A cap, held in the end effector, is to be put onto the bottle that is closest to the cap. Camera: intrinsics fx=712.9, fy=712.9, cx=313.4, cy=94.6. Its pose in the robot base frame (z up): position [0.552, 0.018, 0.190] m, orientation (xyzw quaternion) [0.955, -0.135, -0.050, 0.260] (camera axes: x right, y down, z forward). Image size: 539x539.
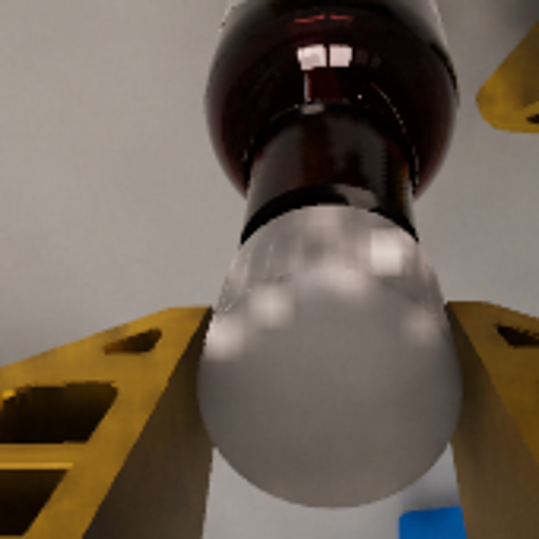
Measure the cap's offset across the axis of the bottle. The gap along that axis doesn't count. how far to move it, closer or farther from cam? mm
closer, 2.7 mm
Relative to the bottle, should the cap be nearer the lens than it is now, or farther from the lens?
Nearer
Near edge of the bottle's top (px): (329, 183)
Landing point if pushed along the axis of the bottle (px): (331, 269)
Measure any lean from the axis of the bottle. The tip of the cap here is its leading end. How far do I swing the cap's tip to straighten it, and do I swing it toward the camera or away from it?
19°, toward the camera
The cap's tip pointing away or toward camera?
away
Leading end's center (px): (331, 308)
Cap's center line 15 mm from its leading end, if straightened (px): (330, 406)
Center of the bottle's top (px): (329, 255)
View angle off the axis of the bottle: 43 deg
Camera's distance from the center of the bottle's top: 10.4 cm
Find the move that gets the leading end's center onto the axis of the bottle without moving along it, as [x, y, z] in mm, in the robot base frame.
[0.4, 2.7, 0.0]
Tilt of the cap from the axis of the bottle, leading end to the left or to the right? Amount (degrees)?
1 deg right
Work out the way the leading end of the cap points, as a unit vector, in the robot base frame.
[-0.08, -0.31, -0.95]
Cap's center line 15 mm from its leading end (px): (329, 374)
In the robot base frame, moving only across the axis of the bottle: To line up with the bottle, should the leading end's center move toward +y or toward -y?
+y
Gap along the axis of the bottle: 7.2 mm
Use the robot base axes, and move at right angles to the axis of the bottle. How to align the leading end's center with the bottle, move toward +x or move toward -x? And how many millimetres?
0.4 mm +x
